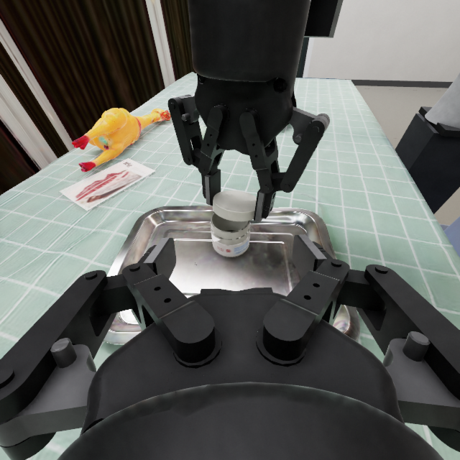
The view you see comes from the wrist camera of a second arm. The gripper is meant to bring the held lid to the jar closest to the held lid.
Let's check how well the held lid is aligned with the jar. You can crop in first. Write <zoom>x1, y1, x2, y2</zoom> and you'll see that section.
<zoom>180, 170, 280, 270</zoom>
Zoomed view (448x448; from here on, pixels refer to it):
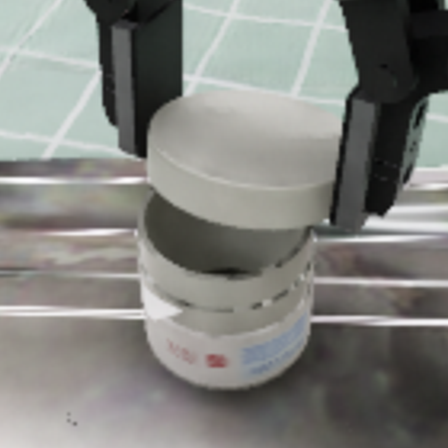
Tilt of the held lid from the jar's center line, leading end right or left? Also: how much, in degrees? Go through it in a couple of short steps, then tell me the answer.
Leading end at (250, 174)
10 mm back along its center line: (255, 138)
If it were straight, that would be at (250, 143)
The difference has a component of 4.9 px right
At about 4.02 px/mm, that's 4.9 / 4.02 = 1.2 mm
Its top leans asin(1.2 / 10) = 7° that way, so its leading end points left
Answer: left, 7 degrees
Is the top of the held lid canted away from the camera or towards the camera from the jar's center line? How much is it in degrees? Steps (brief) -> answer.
If it were straight, the held lid would be seen about 49° from end-on
It's seen about 62° from end-on
Its top leans 62 - 49 = 13° away from the camera, so its leading end points towards the camera
Answer: away, 13 degrees
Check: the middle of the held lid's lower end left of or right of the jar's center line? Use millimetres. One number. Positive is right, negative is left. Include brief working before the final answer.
Leading end at (250, 174), jar at (225, 215)
Gap along the axis ≈ 10.3 mm
Pushed straight on, it lands at (250, 203)
Its miss has a component of 25.6 px right
Scale that way ≈ 3.81 px/mm
Offset = 25.6 / 3.81 = 6.7 mm
Answer: 6.7
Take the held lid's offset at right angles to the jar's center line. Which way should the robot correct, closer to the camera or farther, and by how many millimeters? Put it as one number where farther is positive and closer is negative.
-4.3 mm
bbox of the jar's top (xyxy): [138, 157, 314, 281]
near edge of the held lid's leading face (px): (255, 230)
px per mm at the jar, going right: 3.8
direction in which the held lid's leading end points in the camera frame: [-0.10, 0.82, 0.56]
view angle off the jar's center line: 46 degrees
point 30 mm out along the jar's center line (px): (222, 123)
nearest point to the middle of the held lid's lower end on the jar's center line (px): (224, 186)
